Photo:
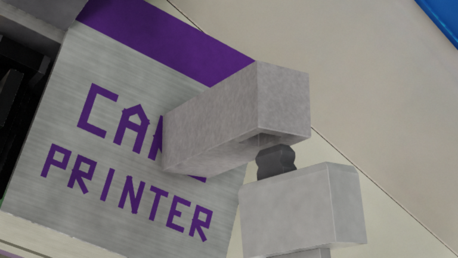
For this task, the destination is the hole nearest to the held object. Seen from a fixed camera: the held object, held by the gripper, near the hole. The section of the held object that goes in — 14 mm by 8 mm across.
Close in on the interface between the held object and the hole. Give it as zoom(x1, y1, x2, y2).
zoom(170, 48, 380, 258)
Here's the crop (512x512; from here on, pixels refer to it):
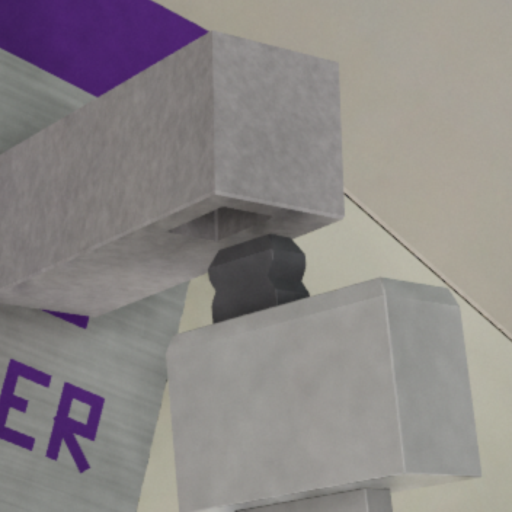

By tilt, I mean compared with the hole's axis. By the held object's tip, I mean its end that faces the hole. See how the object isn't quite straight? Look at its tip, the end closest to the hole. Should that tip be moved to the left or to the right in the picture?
Right

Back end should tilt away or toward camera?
toward

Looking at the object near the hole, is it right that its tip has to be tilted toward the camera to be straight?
No

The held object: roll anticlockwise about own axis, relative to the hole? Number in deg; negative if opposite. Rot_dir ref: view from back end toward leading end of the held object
-11

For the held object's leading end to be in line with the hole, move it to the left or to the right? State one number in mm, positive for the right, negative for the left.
-5.4

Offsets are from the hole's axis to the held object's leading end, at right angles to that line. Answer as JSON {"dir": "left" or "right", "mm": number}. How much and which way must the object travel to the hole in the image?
{"dir": "left", "mm": 5.4}
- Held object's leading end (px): [254, 243]
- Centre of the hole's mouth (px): [219, 224]
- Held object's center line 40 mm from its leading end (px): [279, 498]
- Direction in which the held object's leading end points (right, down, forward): [-0.08, -0.96, 0.27]
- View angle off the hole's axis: 73°
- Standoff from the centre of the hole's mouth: 3.7 mm
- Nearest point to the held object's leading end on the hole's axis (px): [220, 246]
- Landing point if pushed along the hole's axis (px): [253, 220]
